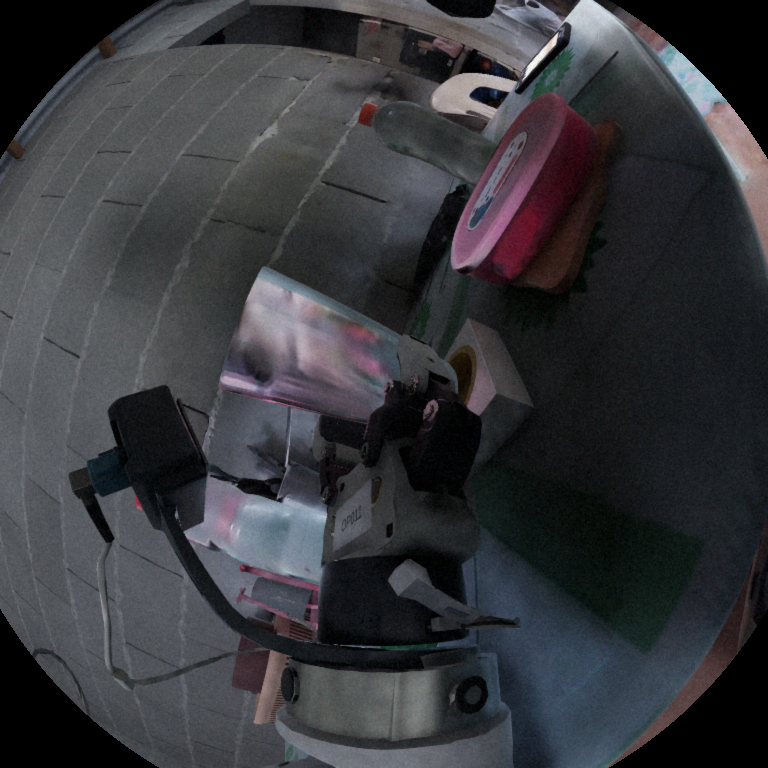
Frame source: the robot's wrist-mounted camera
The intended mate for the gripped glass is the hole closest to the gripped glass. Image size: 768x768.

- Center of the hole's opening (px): [450, 390]
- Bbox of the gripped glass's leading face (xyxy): [410, 362, 459, 434]
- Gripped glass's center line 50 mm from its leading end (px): [370, 374]
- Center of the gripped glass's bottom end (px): [432, 397]
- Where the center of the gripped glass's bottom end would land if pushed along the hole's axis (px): [448, 403]
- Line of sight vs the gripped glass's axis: 53°
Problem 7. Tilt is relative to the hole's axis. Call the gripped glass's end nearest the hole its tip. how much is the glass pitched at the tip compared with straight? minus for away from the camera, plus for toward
-17°
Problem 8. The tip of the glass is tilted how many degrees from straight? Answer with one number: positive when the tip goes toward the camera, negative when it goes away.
-17°
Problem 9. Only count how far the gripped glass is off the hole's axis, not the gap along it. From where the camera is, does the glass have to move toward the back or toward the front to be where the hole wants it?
back
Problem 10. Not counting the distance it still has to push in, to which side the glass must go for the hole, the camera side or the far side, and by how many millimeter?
To the far side, 3.8 mm.
